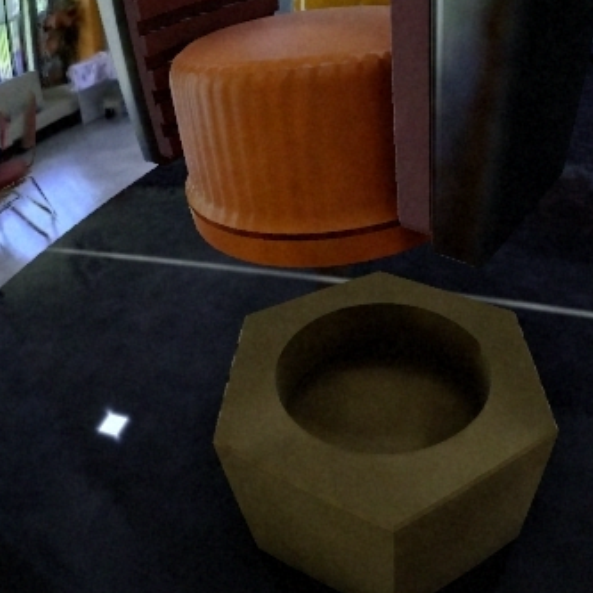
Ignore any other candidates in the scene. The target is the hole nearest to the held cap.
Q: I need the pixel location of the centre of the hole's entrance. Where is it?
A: [383, 366]

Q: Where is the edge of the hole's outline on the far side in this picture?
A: [378, 303]

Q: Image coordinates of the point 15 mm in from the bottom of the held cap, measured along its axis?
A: [324, 49]

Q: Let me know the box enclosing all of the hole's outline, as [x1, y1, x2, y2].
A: [275, 303, 491, 453]

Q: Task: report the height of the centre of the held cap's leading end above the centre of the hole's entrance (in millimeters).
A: 35 mm

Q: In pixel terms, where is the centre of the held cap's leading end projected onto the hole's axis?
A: [386, 159]

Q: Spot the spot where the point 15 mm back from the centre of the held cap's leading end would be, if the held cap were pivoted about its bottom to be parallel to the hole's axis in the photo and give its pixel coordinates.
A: [335, 46]

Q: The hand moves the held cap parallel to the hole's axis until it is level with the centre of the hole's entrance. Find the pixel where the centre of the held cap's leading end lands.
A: [346, 398]

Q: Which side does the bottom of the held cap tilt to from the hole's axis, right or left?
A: right

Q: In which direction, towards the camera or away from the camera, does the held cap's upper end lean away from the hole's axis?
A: towards

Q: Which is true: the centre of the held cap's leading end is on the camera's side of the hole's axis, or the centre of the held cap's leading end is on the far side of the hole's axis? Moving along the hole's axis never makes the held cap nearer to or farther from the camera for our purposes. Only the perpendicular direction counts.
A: camera's side
